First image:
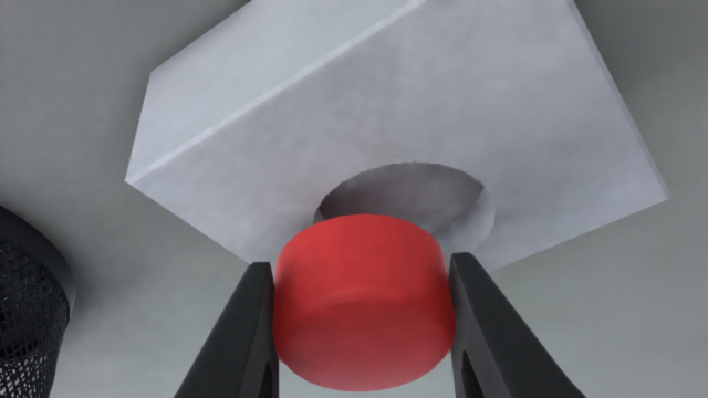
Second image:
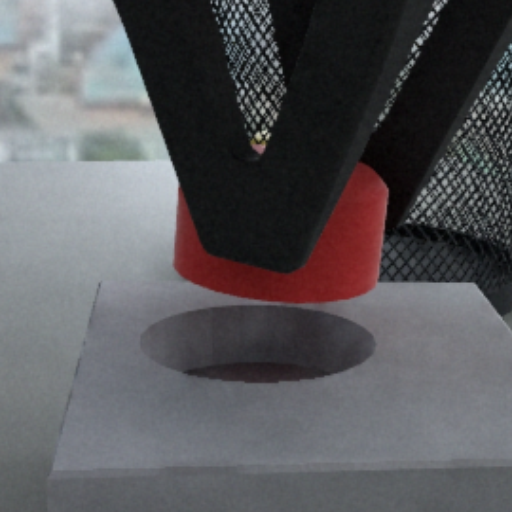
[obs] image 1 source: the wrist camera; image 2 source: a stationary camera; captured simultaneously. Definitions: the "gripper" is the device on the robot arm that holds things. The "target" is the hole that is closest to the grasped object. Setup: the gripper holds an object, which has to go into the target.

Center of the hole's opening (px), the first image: (403, 226)
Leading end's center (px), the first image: (360, 272)
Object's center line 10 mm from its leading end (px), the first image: (363, 319)
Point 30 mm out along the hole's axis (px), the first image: (424, 378)
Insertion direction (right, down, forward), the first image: [-0.06, -0.75, 0.66]
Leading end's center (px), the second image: (276, 269)
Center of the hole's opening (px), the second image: (259, 340)
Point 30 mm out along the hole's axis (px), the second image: (263, 133)
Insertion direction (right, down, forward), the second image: [-0.06, 0.96, 0.26]
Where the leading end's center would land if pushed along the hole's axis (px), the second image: (275, 321)
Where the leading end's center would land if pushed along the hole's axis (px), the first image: (357, 236)

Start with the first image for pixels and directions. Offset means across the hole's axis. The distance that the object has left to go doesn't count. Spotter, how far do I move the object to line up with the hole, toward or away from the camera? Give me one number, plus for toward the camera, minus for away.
+2 mm

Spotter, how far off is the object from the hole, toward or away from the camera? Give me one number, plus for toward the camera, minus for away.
-2 mm

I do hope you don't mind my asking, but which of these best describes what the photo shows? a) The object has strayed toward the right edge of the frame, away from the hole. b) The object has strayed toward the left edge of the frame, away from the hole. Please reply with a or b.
b

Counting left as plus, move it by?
-9 mm

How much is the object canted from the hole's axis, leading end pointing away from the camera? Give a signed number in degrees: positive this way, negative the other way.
+4

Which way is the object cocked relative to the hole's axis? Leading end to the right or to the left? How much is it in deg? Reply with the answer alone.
0 degrees

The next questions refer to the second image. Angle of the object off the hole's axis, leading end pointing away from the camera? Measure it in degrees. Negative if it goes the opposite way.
+1
